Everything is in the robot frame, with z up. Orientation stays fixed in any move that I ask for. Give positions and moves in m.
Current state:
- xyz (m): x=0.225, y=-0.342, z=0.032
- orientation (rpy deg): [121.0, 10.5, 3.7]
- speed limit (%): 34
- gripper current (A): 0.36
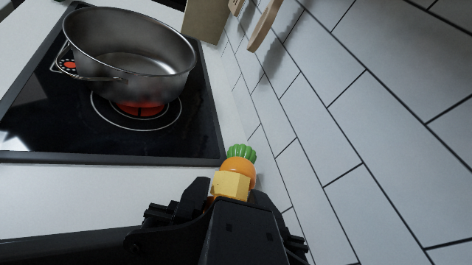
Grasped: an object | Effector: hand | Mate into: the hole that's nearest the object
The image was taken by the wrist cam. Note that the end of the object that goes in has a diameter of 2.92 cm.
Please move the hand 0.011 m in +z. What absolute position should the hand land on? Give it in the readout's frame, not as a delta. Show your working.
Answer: Now at x=0.225, y=-0.342, z=0.032
Move by x=0.000, y=0.000, z=0.011
x: 0.225 + 0.000 = 0.225
y: -0.342 + 0.000 = -0.342
z: 0.032 + 0.011 = 0.043
Final answer: x=0.225, y=-0.342, z=0.043
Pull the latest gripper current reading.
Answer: 0.36 A
